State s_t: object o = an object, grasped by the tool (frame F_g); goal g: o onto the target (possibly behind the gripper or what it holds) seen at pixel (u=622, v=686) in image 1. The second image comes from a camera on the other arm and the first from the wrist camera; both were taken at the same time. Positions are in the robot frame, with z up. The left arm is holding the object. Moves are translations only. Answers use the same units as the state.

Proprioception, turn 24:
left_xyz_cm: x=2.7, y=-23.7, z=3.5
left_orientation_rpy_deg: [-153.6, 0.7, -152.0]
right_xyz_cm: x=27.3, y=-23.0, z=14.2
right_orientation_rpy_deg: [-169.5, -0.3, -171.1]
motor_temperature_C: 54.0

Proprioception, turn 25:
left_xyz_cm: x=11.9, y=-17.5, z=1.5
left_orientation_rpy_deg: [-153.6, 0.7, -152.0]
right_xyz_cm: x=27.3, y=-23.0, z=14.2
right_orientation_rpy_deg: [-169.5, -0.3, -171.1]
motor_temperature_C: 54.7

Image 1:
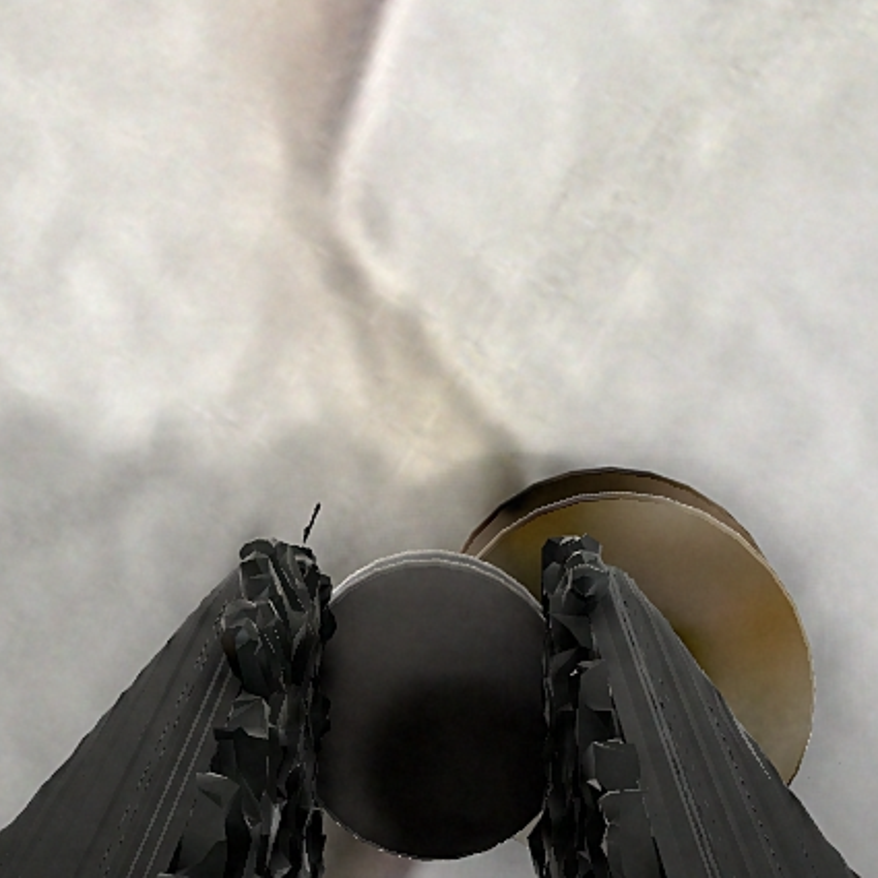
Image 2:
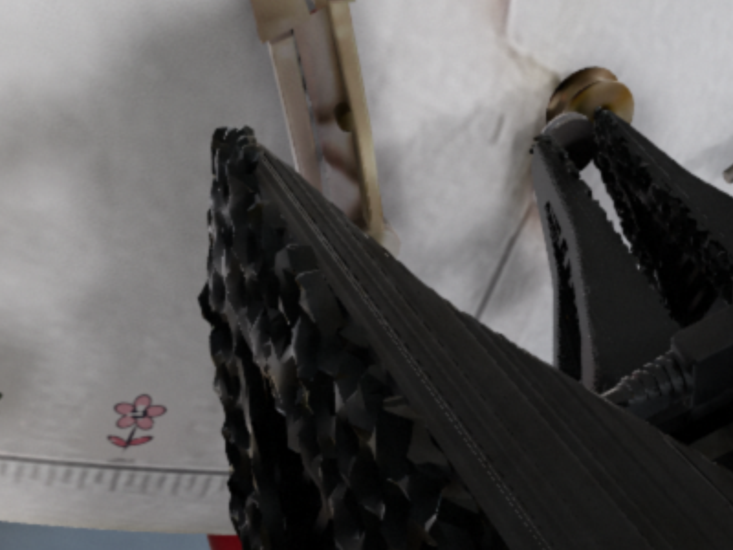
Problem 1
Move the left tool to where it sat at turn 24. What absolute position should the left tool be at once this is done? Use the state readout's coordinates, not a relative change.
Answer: x=2.7, y=-23.7, z=3.5
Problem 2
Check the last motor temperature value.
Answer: 54.7 C
